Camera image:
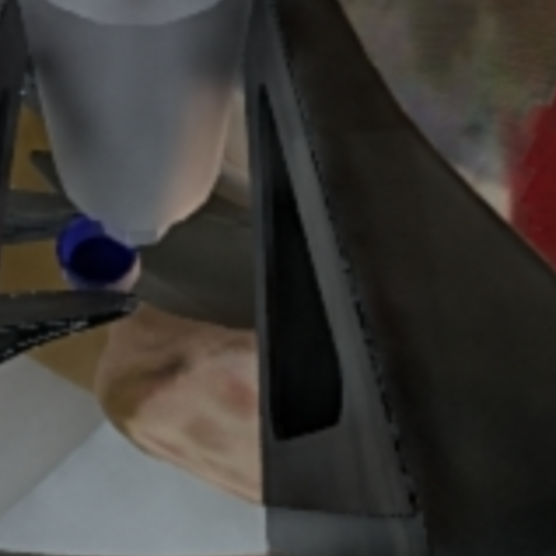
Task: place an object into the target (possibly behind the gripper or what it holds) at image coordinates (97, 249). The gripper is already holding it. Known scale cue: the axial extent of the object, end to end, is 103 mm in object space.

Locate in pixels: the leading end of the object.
(136, 215)

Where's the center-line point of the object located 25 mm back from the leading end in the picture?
(135, 173)

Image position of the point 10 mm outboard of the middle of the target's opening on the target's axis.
(95, 240)

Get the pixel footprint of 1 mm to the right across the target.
4.7

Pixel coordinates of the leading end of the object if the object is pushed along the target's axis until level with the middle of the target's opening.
(136, 243)

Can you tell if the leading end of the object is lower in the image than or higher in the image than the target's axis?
Higher

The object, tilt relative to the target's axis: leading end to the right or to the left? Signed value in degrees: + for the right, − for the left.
0

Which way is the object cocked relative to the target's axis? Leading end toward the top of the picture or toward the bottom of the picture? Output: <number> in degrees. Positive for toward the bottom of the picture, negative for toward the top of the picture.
3

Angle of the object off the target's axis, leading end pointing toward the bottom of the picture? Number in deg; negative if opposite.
3
